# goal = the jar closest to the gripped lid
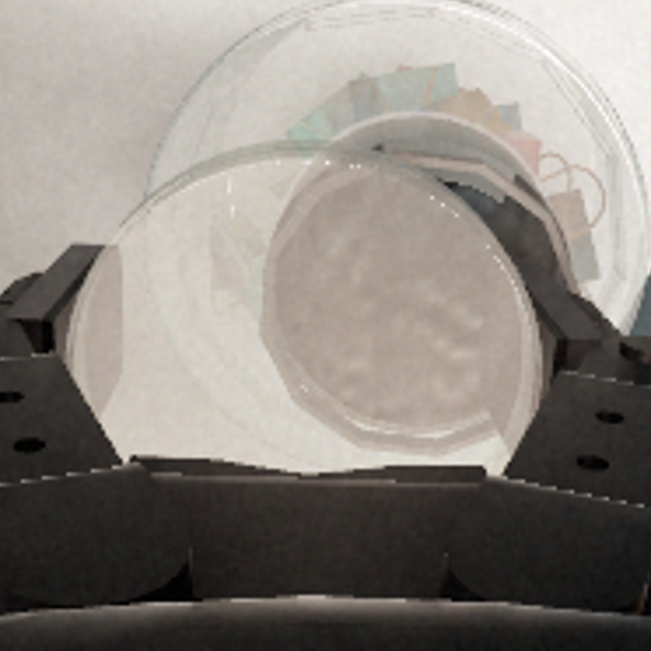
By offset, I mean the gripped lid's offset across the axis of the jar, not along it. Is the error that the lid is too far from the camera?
No
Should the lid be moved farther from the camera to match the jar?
Yes
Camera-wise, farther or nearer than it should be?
Nearer
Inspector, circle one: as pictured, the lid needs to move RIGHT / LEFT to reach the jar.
Right
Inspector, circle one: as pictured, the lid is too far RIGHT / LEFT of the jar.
Left
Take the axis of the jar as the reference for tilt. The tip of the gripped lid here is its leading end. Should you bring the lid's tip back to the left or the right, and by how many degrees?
The right, 5°
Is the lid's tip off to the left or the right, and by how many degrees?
The left, 5°
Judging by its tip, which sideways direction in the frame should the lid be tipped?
Right
